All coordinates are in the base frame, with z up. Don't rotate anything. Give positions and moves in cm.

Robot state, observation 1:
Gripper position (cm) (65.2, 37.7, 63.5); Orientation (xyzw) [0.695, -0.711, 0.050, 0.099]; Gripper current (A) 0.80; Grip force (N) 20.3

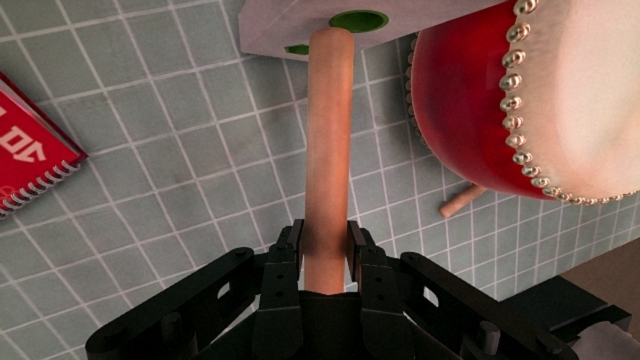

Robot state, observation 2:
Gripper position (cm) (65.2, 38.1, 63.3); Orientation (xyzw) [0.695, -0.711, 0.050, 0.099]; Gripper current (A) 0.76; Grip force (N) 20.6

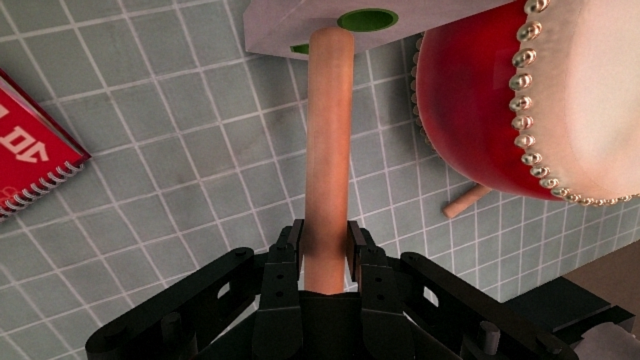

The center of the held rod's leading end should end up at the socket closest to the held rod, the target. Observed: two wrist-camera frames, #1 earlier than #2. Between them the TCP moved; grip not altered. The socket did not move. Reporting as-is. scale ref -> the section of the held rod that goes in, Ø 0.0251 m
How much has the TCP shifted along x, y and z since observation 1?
(0.0, 0.4, -0.2)

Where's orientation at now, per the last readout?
[0.695, -0.711, 0.050, 0.099]
